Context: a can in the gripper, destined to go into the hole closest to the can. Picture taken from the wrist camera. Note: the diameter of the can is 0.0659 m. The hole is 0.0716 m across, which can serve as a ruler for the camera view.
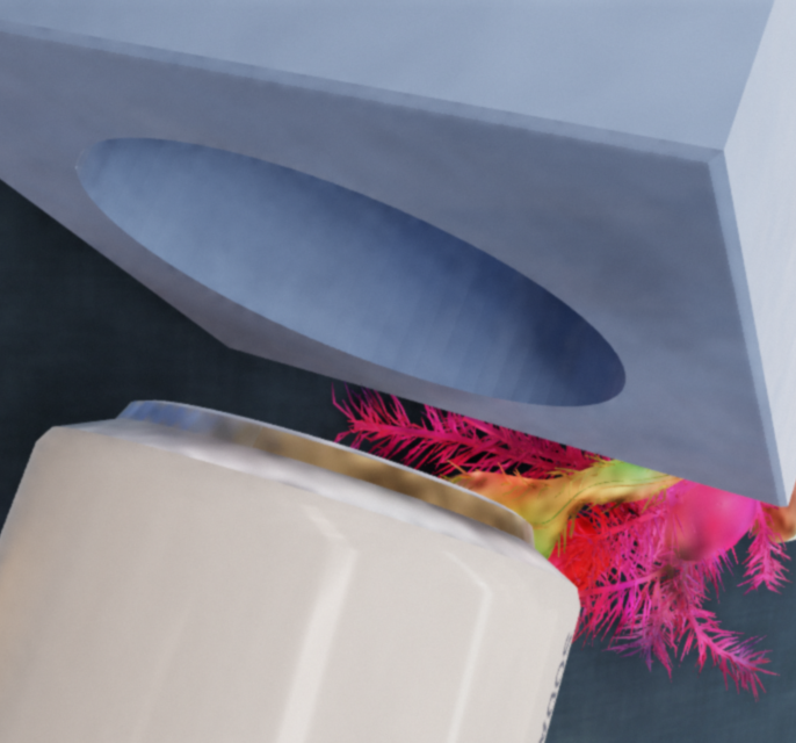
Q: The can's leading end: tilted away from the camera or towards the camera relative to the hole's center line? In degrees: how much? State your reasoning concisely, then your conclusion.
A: If it were straight, the can would be seen about 84° from end-on
It's seen about 85° from end-on
Its tail end leans 85 - 84 = 1° away from the camera, so its leading end points towards the camera
Final answer: towards, 1°
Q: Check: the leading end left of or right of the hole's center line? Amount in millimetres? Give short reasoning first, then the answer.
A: Leading end at (335, 465), hole at (353, 292)
Gap along the axis ≈ 21.2 mm
Pushed straight in, it lands at (398, 308)
Its miss has a component of 47.4 px right
Scale that way ≈ 8.01 px/mm
Offset = 47.4 / 8.01 = 5.9 mm
Final answer: right, 5.9 mm
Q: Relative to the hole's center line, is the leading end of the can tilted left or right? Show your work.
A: Leading end at (335, 465)
30 mm back along its center line: (255, 712)
If it were straight, that would be at (238, 707)
The difference has a component of 17.6 px right
At about 8.7 px/mm, that's 17.6 / 8.7 = 2.0 mm
Its tail end leans asin(2.0 / 30) = 4° that way, so its leading end points left
Final answer: left
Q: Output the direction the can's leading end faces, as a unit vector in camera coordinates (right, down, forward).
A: [0.28, -0.94, 0.21]
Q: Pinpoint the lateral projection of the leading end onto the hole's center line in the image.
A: (289, 448)
